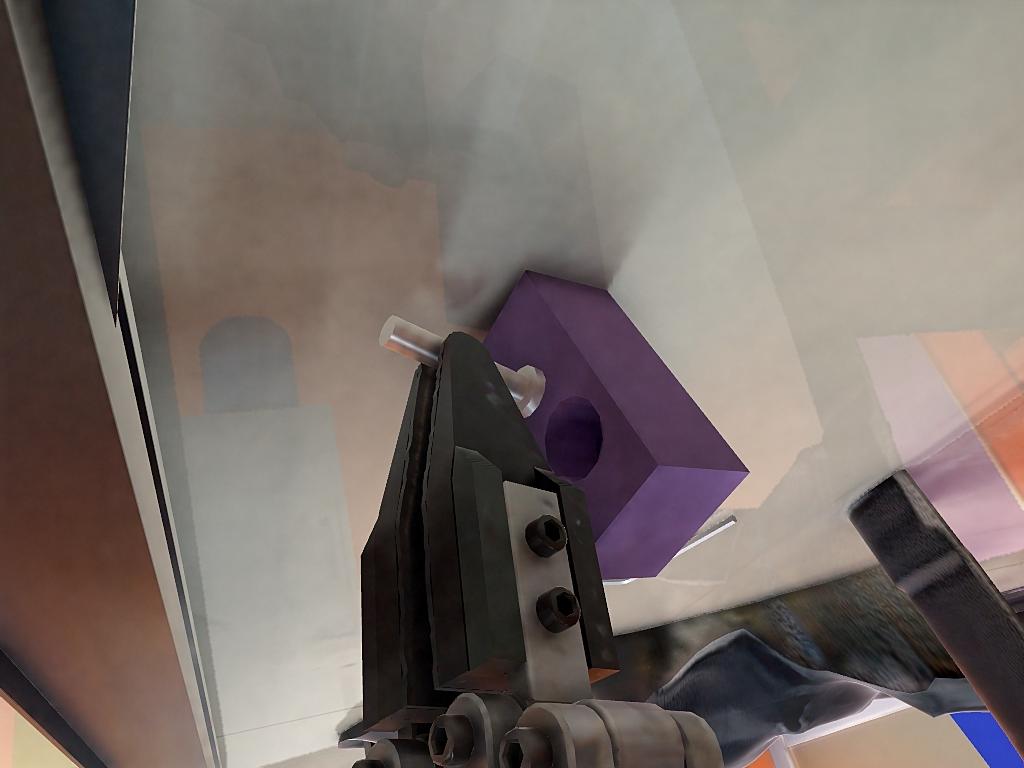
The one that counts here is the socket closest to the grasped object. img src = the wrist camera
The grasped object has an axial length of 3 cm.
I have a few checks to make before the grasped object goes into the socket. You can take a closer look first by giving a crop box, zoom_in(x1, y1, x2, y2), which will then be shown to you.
zoom_in(320, 170, 700, 550)
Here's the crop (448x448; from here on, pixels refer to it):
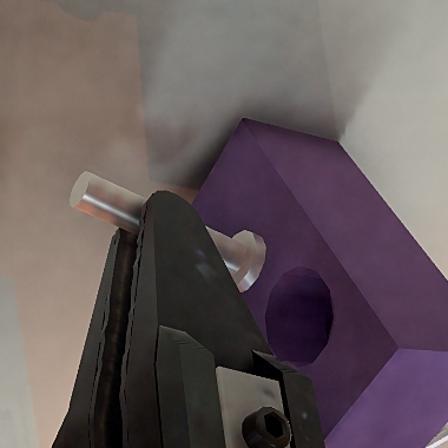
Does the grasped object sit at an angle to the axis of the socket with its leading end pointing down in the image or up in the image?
Down
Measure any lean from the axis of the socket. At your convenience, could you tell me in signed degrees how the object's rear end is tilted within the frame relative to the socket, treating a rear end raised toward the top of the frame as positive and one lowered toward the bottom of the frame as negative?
+14°
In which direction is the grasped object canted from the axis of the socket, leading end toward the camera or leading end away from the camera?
Toward
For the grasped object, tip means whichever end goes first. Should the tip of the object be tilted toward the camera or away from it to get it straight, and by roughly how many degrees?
Away from the camera, 6°
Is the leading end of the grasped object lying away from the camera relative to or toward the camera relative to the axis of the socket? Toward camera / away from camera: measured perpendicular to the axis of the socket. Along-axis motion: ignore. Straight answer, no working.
Away
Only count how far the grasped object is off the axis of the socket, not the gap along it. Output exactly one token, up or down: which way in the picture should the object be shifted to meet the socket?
down
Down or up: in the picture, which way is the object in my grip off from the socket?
up
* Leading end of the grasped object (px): (246, 264)
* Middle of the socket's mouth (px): (297, 316)
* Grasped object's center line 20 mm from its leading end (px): (139, 215)
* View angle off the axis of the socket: 48°
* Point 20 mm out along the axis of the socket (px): (192, 306)
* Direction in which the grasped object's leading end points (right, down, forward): [0.79, 0.36, 0.49]
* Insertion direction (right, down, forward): [0.79, 0.11, 0.60]
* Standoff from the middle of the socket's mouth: 6.0 mm
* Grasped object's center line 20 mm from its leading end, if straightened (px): (137, 249)
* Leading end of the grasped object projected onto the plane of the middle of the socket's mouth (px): (275, 268)
